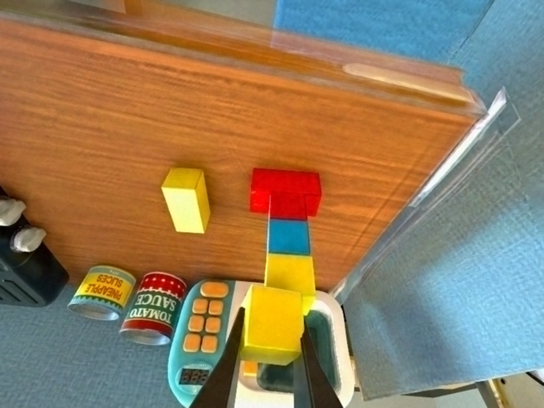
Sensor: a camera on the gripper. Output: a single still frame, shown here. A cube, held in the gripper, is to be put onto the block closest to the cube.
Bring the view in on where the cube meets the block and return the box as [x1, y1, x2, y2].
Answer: [180, 210, 370, 400]
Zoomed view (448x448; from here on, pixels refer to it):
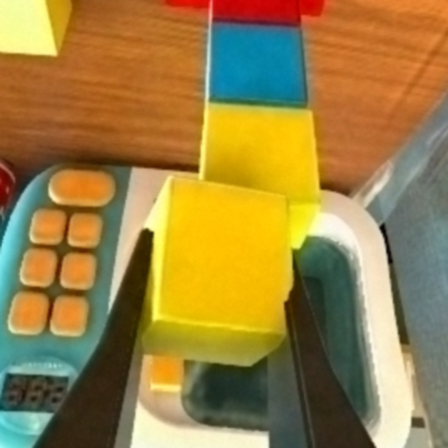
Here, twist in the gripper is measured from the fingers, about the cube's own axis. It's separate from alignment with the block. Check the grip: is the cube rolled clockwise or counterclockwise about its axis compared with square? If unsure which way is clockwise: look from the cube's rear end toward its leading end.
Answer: clockwise
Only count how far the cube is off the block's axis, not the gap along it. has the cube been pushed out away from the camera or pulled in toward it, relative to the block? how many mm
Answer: pulled in toward the camera, 17.0 mm
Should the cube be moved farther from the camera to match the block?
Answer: Yes
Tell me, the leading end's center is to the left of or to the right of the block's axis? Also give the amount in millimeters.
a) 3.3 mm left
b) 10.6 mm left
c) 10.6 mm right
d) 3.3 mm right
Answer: b
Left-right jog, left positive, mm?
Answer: -10.6 mm
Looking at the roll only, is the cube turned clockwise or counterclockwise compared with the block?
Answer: clockwise
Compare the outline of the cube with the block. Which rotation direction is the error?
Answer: Clockwise
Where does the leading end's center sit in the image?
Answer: (213, 209)
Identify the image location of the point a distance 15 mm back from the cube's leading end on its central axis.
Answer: (210, 273)
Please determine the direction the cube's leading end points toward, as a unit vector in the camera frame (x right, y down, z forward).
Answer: [0.04, -0.71, 0.70]
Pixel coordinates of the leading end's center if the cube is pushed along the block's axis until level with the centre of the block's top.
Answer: (214, 196)
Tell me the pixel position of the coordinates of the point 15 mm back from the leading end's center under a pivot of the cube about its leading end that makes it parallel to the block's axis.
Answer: (210, 273)
